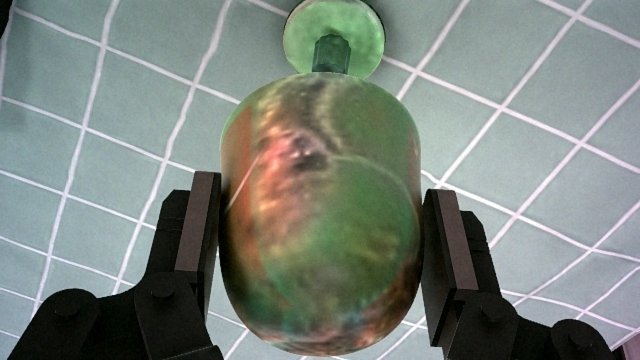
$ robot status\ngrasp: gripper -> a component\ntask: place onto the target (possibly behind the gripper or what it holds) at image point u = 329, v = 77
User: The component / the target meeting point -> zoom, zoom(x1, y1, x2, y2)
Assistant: zoom(180, 20, 470, 310)
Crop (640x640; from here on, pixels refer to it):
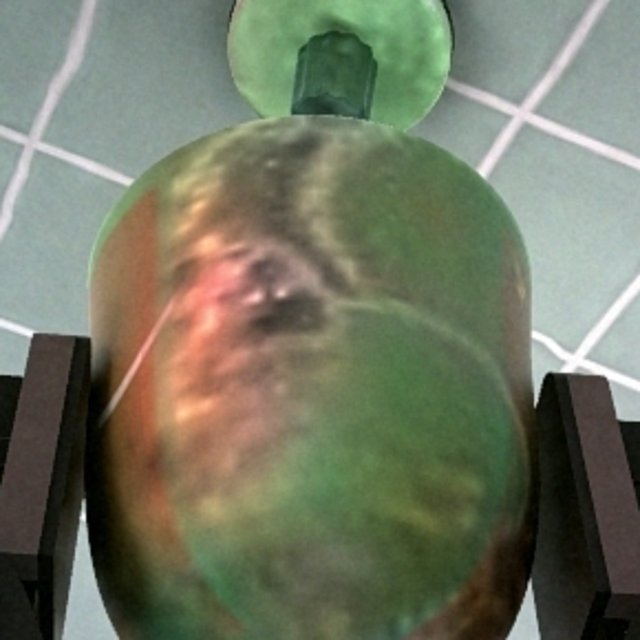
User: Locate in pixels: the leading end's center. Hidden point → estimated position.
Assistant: (309, 293)
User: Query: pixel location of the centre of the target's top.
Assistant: (328, 127)
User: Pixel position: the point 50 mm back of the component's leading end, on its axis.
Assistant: (311, 582)
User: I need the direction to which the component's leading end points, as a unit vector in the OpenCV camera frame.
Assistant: [0.00, -0.68, 0.73]
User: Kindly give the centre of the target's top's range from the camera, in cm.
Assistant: 25.1 cm
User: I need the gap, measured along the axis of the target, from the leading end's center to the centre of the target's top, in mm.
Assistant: 46.6 mm
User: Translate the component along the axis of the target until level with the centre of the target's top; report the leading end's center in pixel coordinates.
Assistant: (334, 109)
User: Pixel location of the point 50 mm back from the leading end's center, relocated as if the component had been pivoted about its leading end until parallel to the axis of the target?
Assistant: (271, 572)
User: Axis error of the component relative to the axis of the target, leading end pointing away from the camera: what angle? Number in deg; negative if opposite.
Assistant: -1
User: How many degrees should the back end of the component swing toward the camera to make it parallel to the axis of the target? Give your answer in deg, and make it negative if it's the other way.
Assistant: +1
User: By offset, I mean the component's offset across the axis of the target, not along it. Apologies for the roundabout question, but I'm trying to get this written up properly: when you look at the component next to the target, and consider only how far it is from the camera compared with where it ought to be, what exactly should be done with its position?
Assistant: Move it farther from the camera
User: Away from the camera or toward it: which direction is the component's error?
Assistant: Toward the camera.
